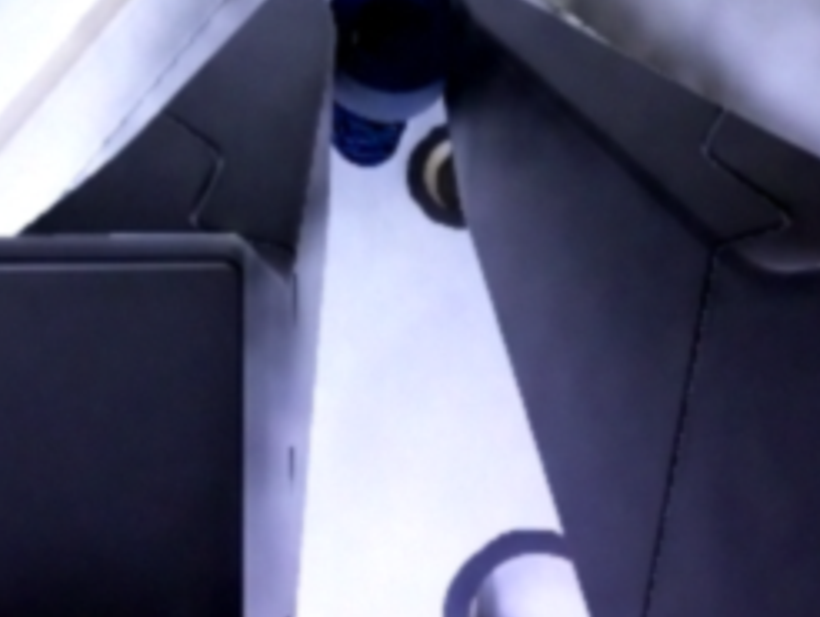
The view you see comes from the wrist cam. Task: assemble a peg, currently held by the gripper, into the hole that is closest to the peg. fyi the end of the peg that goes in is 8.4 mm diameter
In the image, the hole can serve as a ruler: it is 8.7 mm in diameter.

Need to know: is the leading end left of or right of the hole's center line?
Left
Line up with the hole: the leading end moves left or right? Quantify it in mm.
8.5 mm right
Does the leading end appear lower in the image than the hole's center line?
No
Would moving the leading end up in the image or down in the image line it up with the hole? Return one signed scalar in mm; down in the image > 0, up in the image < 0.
3.3
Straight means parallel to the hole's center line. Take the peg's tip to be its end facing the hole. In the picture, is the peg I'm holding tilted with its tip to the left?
Yes
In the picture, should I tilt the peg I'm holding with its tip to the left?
No
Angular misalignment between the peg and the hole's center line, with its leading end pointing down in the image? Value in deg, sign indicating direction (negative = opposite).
10
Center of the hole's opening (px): (459, 174)
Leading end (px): (364, 132)
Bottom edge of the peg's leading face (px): (365, 168)
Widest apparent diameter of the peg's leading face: 74 px
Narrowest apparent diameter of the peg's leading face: 69 px
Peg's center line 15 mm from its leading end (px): (376, 85)
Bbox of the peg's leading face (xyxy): [327, 98, 400, 168]
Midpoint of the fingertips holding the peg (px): (368, 32)
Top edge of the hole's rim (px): (457, 137)
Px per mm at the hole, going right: 8.2
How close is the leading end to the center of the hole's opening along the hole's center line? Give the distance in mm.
Can't tell exactly from nearly end-on: probably 13 to 28 mm. A side view would help.
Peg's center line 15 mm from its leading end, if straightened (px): (333, 112)
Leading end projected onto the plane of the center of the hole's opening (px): (389, 149)
